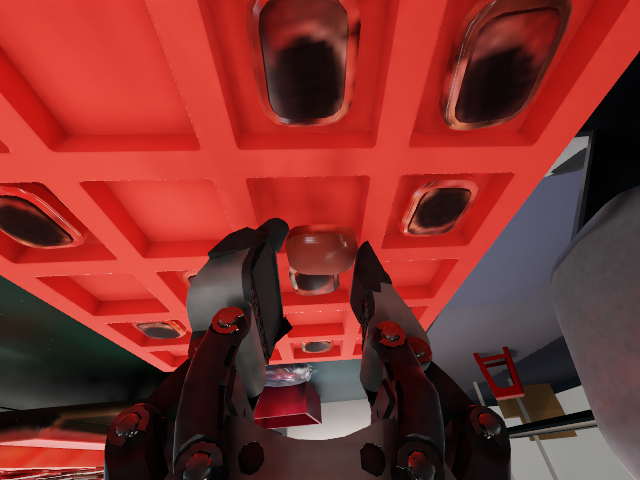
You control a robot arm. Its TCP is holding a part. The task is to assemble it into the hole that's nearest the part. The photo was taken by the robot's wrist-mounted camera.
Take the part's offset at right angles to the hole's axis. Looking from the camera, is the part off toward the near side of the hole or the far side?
Far side
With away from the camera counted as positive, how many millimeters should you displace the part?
-9.1 mm
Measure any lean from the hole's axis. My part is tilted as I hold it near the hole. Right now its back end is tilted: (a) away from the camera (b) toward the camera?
a
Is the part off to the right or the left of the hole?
It's off to the right.
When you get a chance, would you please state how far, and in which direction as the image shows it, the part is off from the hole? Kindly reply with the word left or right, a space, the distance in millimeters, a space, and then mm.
right 3.9 mm
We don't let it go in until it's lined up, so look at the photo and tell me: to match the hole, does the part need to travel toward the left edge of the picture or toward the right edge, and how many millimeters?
Toward the left edge, 3.9 mm
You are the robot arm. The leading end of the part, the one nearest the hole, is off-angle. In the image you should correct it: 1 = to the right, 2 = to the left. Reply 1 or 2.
2
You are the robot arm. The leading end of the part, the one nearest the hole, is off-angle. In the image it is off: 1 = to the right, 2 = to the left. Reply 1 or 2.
1
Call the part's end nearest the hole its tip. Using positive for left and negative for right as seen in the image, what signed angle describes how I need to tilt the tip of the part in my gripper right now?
4°
